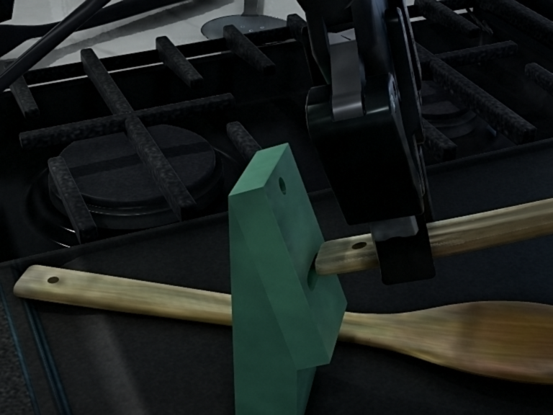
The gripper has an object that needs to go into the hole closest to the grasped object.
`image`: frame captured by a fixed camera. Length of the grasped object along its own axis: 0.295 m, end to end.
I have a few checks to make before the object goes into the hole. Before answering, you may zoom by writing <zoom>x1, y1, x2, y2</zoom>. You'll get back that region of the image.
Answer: <zoom>270, 120, 550, 400</zoom>
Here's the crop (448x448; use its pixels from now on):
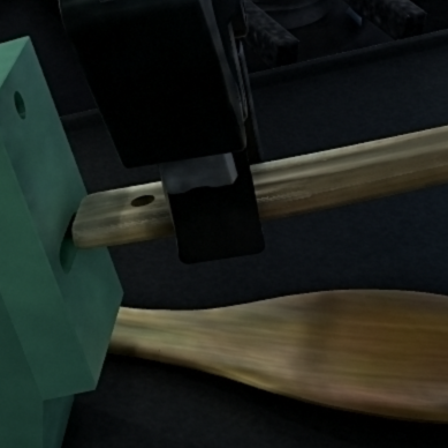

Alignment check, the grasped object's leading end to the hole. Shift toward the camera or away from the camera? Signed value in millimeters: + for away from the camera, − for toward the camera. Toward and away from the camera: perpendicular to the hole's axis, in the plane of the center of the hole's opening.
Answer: -1.9
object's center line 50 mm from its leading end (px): (267, 179)
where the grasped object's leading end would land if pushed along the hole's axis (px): (69, 225)
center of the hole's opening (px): (71, 242)
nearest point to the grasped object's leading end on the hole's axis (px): (81, 239)
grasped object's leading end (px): (79, 222)
